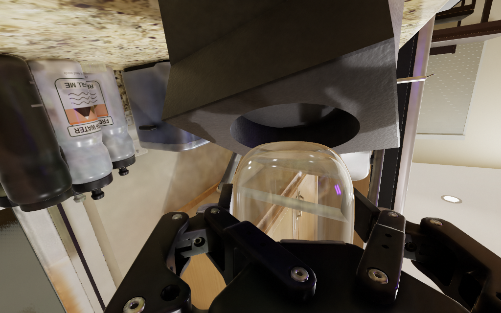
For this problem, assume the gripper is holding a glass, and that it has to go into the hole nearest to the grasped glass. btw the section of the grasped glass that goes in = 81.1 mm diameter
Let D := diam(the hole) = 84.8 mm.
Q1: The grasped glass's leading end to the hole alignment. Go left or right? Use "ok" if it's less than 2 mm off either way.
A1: ok

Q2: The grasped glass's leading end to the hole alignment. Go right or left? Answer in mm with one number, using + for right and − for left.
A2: 0.7

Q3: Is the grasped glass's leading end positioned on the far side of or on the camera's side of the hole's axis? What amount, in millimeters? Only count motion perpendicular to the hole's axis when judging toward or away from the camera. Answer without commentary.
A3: 13.3 mm to the far side

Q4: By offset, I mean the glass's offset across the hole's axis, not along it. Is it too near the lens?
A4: No

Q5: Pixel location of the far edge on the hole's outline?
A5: x=291, y=153

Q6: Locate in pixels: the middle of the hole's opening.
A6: x=291, y=135

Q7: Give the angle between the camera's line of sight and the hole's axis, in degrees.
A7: 68

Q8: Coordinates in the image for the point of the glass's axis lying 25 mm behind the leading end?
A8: x=290, y=180

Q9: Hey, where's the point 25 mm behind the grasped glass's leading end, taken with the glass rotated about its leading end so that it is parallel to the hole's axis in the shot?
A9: x=290, y=180

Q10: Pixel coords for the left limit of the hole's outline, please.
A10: x=232, y=136

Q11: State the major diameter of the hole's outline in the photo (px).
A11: 130

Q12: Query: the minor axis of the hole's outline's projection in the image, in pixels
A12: 50

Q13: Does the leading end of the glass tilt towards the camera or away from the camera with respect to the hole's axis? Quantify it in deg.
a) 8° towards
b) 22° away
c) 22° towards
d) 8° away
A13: a

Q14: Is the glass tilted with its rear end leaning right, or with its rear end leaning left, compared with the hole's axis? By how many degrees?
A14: 0°

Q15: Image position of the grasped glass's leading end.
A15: x=290, y=147

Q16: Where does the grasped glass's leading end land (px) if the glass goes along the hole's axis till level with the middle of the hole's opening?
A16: x=290, y=141

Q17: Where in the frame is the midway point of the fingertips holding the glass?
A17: x=285, y=191
